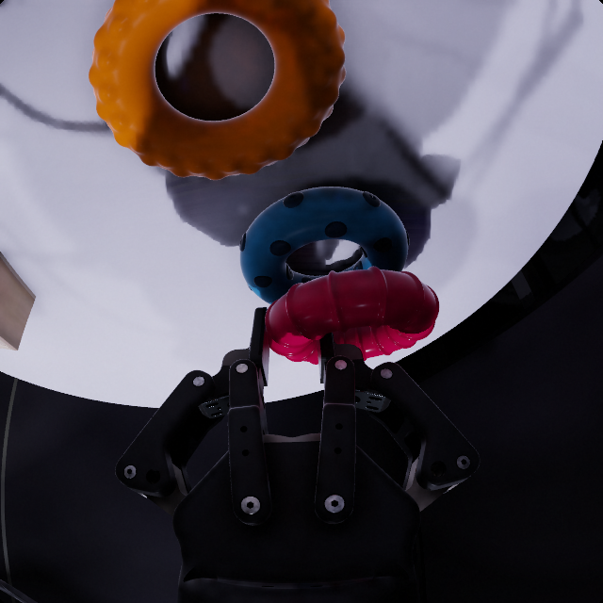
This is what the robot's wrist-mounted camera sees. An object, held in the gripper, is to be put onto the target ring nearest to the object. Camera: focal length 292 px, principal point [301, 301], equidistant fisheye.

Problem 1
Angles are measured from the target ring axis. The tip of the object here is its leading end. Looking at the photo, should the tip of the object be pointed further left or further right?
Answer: It should be pointed further left.
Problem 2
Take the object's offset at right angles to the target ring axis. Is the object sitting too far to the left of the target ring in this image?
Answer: No
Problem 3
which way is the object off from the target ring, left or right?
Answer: right
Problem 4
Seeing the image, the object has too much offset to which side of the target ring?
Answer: The right
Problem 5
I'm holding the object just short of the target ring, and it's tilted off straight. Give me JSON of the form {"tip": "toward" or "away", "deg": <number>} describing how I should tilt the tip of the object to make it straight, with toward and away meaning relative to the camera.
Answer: {"tip": "away", "deg": 8}
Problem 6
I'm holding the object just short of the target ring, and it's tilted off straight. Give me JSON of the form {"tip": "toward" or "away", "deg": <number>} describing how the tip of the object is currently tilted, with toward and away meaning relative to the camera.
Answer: {"tip": "toward", "deg": 8}
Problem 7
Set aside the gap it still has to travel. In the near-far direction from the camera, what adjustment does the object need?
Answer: Move it nearer the camera.
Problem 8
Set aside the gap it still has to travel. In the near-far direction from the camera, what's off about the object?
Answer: It's too far from the camera.
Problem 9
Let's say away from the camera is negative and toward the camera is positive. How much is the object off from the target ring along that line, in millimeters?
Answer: -13 mm
